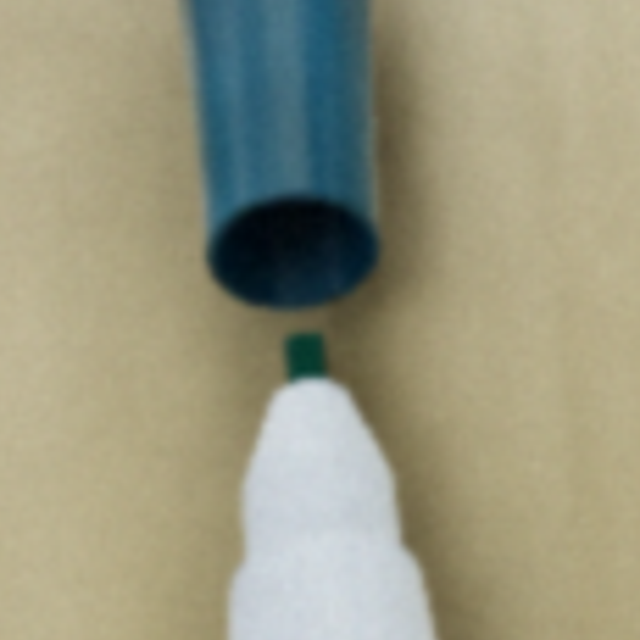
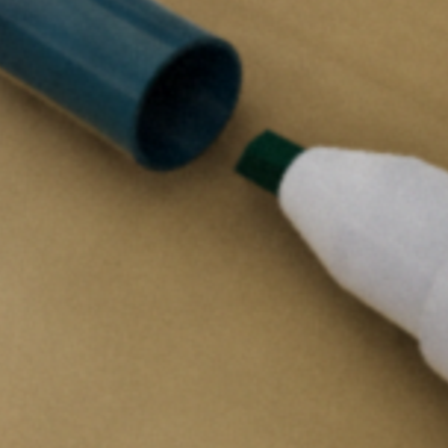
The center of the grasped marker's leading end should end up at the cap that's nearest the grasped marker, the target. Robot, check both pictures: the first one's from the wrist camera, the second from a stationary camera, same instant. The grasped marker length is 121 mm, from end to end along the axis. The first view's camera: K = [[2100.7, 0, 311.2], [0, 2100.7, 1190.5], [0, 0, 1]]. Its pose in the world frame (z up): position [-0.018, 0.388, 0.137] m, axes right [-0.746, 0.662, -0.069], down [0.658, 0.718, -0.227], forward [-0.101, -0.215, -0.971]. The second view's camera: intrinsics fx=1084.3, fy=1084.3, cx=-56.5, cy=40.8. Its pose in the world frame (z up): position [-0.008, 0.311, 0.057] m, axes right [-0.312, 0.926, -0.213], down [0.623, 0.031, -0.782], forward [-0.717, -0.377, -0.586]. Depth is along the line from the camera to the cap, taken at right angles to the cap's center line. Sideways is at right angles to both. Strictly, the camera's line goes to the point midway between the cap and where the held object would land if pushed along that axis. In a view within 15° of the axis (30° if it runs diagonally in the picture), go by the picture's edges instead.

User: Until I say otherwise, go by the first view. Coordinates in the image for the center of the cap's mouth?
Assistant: x=293, y=253
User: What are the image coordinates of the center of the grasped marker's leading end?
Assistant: x=304, y=335
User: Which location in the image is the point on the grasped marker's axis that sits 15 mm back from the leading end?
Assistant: x=317, y=489
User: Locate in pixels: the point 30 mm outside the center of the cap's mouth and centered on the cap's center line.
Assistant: x=318, y=579
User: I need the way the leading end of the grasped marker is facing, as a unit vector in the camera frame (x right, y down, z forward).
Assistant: [-0.07, -0.95, 0.30]
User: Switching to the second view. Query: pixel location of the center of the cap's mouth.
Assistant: x=188, y=106
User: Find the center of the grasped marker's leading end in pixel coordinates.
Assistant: x=240, y=151
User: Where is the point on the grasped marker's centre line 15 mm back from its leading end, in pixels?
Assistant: x=377, y=229
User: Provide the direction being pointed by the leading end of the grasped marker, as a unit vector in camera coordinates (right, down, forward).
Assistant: [-0.53, -0.35, 0.77]
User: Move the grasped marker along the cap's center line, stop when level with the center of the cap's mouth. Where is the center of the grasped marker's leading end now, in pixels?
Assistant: x=192, y=121
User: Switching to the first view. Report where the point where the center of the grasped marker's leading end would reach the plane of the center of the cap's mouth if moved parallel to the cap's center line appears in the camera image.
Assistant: x=299, y=270
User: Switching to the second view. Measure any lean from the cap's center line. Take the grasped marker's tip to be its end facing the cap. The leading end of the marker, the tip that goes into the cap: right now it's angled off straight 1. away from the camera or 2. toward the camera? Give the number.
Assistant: 1
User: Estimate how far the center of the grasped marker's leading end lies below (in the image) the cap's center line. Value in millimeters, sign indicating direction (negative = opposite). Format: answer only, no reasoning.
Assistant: 1
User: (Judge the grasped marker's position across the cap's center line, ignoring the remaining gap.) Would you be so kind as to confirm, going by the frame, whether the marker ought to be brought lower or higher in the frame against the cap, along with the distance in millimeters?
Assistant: Higher, 1 mm
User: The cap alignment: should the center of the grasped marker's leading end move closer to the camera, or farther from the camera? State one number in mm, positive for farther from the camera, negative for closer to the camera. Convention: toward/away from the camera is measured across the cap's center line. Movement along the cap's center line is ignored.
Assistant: -2
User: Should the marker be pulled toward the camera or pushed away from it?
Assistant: pulled
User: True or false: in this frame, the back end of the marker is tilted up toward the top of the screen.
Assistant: True
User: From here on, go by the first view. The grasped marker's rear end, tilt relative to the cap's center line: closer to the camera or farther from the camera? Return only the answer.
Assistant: closer
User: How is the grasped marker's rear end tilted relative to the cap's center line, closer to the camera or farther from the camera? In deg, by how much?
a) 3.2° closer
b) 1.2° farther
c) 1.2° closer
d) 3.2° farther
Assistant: a
